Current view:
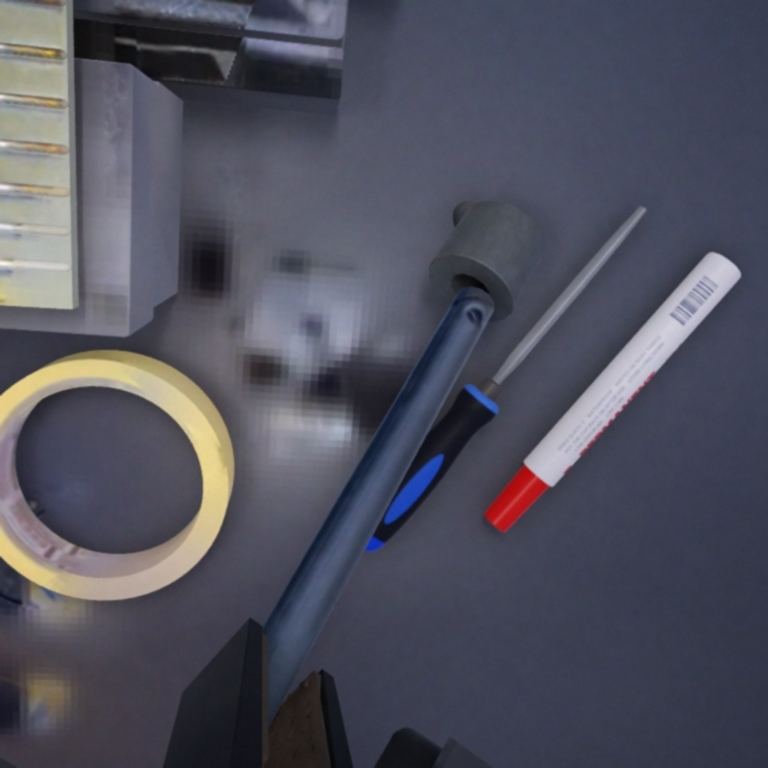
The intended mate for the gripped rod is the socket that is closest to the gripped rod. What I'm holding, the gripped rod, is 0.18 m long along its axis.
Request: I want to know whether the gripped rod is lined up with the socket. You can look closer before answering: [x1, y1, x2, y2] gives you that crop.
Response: [360, 260, 550, 450]
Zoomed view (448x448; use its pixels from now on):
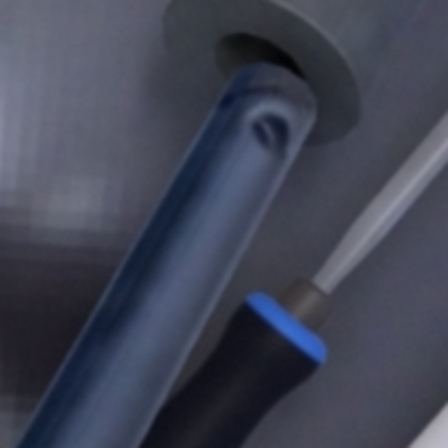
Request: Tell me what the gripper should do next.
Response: Swing the gripped rod's rear end 7° to the far side, pivoting on its leading end. Shift the gripped rod 4.0 mm left and 3.0 mm to the far side. Then push it straight in.
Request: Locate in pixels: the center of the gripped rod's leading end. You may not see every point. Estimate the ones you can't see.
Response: [273, 97]
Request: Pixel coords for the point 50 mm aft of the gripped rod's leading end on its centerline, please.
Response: [136, 340]
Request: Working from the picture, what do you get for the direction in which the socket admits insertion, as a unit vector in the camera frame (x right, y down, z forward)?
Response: [0.49, -0.76, 0.43]
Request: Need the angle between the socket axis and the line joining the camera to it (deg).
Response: 55°
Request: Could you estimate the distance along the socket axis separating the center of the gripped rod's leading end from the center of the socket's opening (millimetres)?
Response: 5.0 mm
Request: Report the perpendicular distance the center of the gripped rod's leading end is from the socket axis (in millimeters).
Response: 5.0 mm
